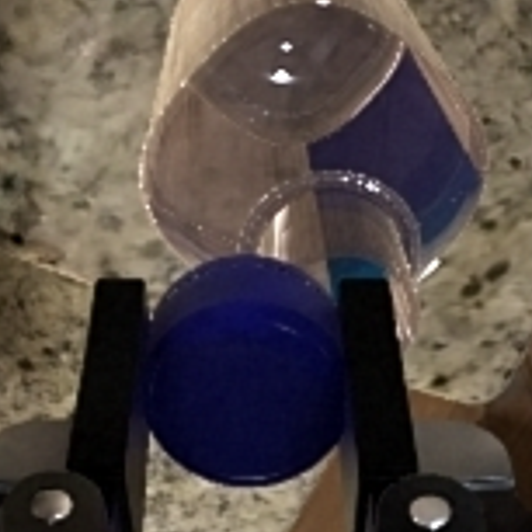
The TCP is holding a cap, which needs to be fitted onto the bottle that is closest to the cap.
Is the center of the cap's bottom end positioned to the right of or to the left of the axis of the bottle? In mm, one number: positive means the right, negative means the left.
-14.9
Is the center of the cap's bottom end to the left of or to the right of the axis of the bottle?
left
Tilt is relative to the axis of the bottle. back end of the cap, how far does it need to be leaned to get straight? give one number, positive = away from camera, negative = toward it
+8°
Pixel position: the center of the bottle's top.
(341, 317)
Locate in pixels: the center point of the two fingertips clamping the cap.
(247, 328)
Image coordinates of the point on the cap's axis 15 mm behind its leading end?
(247, 391)
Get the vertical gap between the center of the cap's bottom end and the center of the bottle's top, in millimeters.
8.1 mm
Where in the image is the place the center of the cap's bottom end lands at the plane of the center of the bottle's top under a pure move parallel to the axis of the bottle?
(246, 318)
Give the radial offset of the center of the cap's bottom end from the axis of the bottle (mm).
14.9 mm
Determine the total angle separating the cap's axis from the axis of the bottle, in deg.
8°
